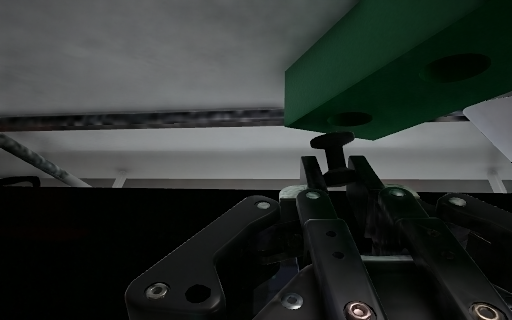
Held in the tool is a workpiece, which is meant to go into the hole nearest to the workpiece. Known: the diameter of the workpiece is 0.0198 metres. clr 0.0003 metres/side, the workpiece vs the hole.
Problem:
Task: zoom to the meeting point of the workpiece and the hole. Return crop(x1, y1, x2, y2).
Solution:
crop(250, 90, 380, 220)
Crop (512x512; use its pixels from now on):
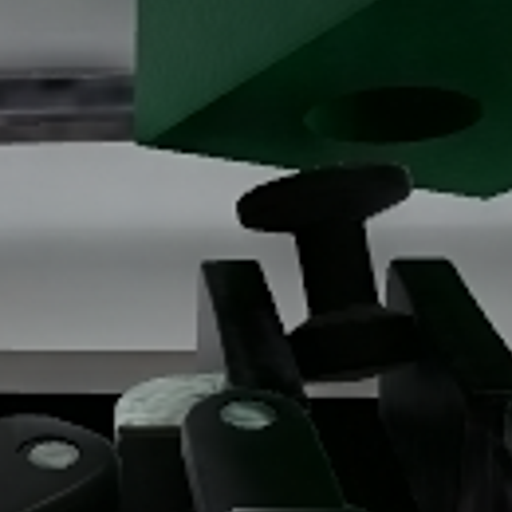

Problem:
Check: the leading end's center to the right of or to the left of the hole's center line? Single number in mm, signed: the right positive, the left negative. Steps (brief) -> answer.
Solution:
Leading end at (320, 184), hole at (392, 117)
Gap along the axis ≈ 9.3 mm
Pushed straight in, it lands at (319, 107)
Its miss has a component of 73.3 px to the left
Scale that way ≈ 8.76 px/mm
Offset = 73.3 / 8.76 = 8.4 mm
Final answer: -8.4

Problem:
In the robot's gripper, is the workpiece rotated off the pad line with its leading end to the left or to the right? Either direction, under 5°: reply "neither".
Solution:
Left

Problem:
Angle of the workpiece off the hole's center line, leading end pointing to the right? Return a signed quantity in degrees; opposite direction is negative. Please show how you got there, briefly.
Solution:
Leading end at (320, 184)
20 mm back along its center line: (352, 355)
If it were straight, that would be at (323, 356)
The difference has a component of 28.8 px to the right
At about 9.12 px/mm, that's 28.8 / 9.12 = 3.2 mm
Its rear end leans asin(3.2 / 20) = 9° that way, so its leading end points to the left
Final answer: -9

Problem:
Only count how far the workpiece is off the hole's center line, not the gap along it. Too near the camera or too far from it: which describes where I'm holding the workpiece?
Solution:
Too near the camera.

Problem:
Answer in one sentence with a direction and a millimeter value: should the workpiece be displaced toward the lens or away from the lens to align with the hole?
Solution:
It should be displaced 4.8 mm away from the lens.

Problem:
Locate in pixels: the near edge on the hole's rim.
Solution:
(394, 86)

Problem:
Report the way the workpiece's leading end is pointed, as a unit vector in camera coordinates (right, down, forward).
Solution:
[-0.14, -0.97, 0.17]

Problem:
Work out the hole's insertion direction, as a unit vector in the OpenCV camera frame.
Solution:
[0.03, -0.98, 0.22]

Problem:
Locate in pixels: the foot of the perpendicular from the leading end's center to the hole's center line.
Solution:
(395, 193)
